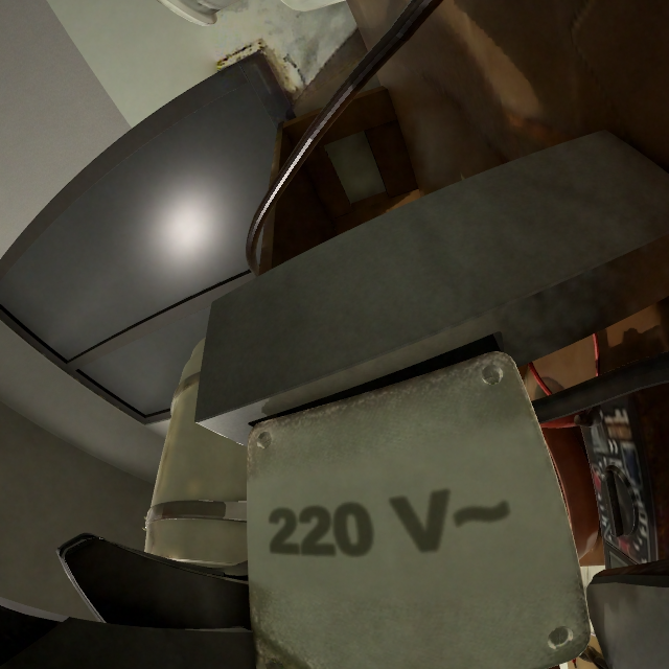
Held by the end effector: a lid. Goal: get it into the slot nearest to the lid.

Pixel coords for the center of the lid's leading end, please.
(375, 401)
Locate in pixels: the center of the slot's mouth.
(372, 396)
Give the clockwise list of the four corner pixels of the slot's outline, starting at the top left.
(245, 423), (501, 330), (505, 361), (277, 439)
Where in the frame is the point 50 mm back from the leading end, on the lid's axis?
(402, 577)
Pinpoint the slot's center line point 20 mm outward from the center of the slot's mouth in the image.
(384, 458)
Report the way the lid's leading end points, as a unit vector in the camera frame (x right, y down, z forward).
[-0.09, -0.78, 0.63]
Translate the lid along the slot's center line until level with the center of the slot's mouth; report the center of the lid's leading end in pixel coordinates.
(373, 392)
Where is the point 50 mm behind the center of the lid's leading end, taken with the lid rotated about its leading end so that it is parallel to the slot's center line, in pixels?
(405, 576)
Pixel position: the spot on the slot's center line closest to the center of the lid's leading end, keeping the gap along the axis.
(374, 405)
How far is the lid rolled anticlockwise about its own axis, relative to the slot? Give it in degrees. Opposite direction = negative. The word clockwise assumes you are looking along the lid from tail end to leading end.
-3
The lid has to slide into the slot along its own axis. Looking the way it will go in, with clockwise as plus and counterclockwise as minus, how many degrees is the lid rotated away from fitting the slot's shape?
+3°
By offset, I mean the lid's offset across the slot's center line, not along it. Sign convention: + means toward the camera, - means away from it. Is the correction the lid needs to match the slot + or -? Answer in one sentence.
The correction is -.
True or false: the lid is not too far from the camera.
True
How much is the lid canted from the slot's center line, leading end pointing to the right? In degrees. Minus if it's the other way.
+1
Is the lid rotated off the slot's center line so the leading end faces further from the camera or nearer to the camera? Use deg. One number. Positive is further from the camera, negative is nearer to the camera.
0
